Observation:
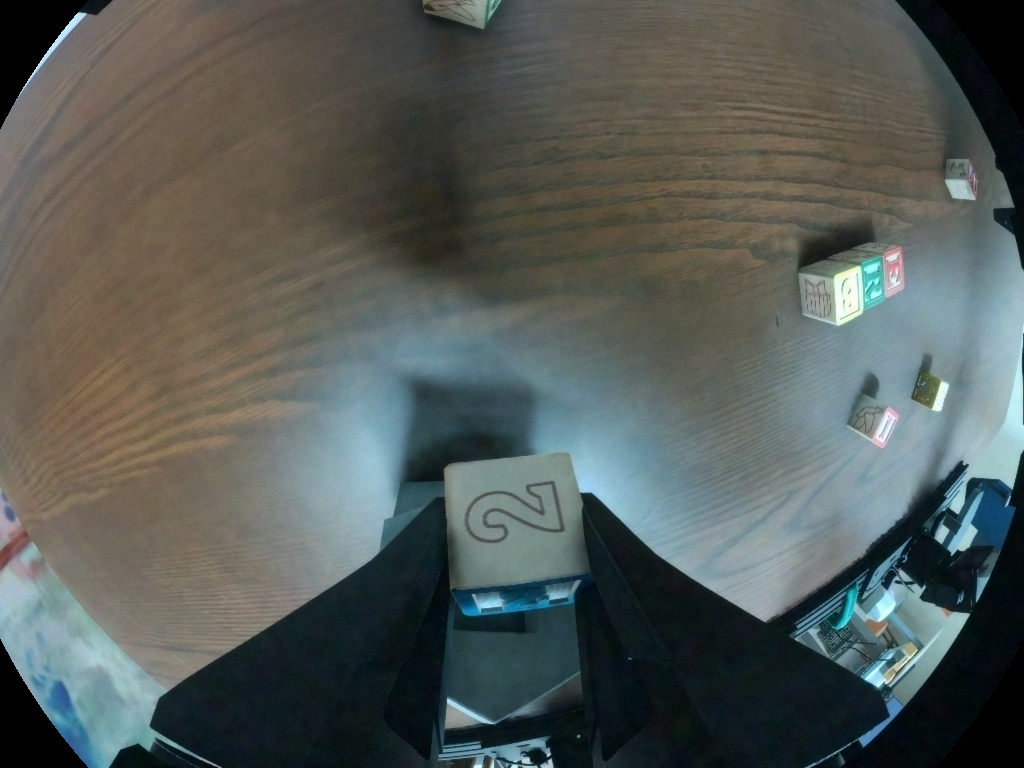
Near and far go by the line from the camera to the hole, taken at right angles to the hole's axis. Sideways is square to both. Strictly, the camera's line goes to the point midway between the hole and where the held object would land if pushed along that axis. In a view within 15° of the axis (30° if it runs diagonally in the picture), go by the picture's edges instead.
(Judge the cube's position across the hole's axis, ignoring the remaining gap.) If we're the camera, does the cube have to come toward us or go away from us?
away from us
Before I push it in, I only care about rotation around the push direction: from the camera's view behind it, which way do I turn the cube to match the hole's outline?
Clockwise
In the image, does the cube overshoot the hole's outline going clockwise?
No.
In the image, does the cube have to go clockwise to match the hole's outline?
Yes.
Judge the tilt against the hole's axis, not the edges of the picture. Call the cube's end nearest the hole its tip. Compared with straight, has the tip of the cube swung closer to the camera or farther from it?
farther
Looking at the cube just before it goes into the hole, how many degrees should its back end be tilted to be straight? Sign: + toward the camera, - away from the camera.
-10°
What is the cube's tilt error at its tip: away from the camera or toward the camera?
The tip is off by 10° away from the camera.
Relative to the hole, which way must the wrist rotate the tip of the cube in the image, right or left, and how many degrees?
Left, 9 degrees
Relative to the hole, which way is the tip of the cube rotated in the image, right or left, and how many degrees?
Right, 9 degrees
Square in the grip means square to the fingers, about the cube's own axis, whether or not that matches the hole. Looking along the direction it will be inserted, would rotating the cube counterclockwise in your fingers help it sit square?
No
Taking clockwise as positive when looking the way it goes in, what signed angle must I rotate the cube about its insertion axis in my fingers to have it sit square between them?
6°
